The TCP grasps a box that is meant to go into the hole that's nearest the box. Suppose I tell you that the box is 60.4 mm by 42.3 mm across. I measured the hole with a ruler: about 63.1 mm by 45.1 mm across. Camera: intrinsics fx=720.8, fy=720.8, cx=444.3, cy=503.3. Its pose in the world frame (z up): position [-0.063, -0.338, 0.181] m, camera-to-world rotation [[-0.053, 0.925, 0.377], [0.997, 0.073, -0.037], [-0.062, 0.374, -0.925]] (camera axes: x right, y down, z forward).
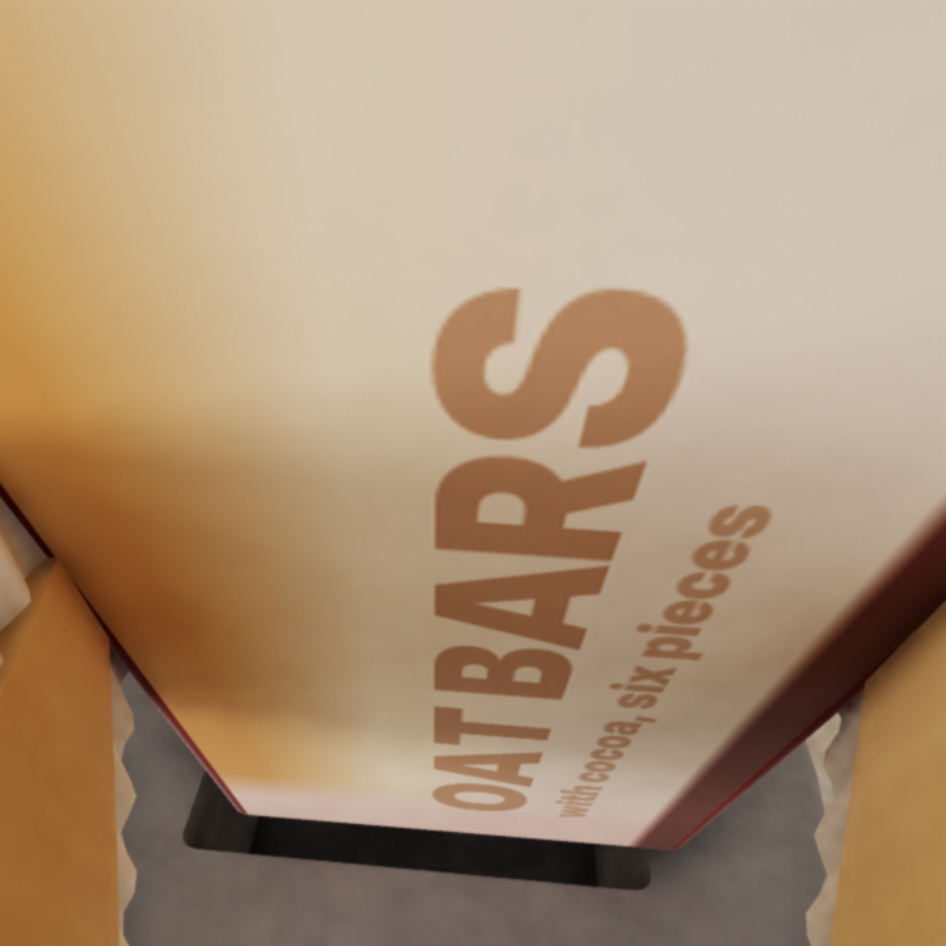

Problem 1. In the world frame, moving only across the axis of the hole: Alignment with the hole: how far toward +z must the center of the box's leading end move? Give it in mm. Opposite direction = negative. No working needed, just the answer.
2.1
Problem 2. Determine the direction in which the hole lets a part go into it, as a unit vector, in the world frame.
[0.95, 0.00, -0.33]
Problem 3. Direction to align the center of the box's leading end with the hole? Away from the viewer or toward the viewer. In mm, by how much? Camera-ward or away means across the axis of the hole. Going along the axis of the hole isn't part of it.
Toward, 2.1 mm
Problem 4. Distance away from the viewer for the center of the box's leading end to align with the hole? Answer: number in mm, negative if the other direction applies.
-2.1
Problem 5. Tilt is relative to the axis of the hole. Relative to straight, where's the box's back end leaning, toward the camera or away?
It's leaning toward the camera.
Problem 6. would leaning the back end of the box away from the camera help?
yes
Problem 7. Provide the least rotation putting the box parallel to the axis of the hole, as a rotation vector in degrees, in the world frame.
[0, -11, 0]
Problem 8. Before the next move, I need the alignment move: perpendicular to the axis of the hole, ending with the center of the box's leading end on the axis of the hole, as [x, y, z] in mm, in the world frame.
[0.7, -5.3, 2.1]
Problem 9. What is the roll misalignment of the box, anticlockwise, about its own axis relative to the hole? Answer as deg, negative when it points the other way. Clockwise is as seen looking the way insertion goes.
0
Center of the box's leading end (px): (465, 687)
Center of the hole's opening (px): (428, 719)
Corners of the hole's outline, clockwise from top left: (266, 594), (617, 622), (653, 892), (178, 847)
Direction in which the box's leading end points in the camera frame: [-0.01, 0.61, 0.79]
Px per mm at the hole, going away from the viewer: 5.7
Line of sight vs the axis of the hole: 32°
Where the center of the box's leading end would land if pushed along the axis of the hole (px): (463, 709)
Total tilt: 11°
